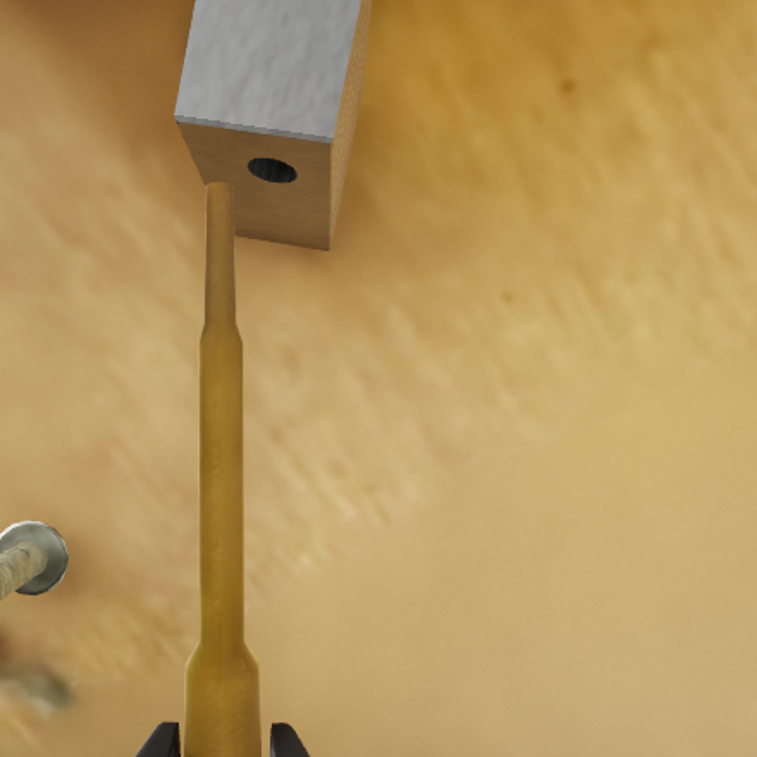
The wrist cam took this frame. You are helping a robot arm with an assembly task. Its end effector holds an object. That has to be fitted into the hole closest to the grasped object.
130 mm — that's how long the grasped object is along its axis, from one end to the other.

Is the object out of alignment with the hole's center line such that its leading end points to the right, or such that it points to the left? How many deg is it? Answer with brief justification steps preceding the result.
Leading end at (219, 186)
50 mm back along its center line: (222, 564)
If it were straight, that would be at (146, 567)
The difference has a component of 74.3 px to the right
At about 7.32 px/mm, that's 74.3 / 7.32 = 10.2 mm
Its back end leans asin(10.2 / 50) = 12° that way, so its leading end points to the left
=> Left, 12°
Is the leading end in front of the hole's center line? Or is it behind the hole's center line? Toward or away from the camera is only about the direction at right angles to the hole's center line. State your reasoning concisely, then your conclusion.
Leading end at (219, 186), hole at (272, 171)
Gap along the axis ≈ 5.5 mm
Pushed straight in, it lands at (228, 142)
Its miss has a component of 17.4 px toward the viewer
Scale that way ≈ 3.28 px/mm
Offset = 17.4 / 3.28 = 5.3 mm
=> In front
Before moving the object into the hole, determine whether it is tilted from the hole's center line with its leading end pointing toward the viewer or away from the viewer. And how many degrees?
Toward, 5°
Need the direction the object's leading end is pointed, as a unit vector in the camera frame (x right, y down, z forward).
[0.00, -0.98, -0.18]
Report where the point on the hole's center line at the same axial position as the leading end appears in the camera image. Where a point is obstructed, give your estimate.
(264, 211)
